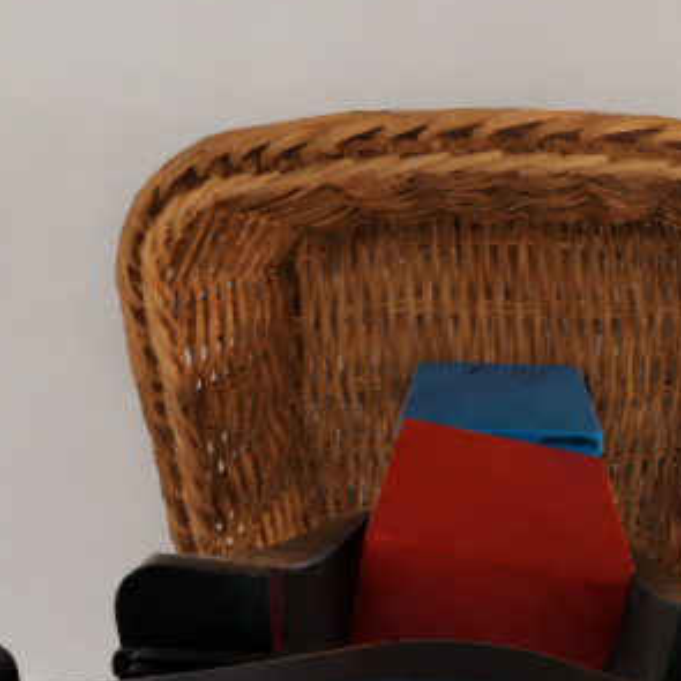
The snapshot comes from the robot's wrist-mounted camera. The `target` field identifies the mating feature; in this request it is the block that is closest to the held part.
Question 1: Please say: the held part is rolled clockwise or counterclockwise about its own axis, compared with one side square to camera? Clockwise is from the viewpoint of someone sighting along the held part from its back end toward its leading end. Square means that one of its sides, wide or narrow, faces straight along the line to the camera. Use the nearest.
clockwise
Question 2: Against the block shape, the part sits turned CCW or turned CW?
CW
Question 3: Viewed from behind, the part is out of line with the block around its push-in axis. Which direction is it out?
Clockwise
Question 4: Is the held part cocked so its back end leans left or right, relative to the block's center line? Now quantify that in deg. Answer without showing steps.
0°
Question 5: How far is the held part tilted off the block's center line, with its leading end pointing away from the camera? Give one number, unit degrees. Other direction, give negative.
0
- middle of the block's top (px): x=496, y=519
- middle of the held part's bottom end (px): x=482, y=521
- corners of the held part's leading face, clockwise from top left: x=403, y=415, x=604, y=456, x=548, y=610, x=375, y=577
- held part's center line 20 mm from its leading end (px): x=480, y=570
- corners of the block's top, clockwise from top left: x=394, y=426, x=605, y=433, x=581, y=597, x=401, y=591
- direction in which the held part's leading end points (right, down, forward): [0.11, -0.45, 0.89]
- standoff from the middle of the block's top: 1 mm
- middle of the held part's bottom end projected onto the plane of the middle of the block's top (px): x=482, y=518
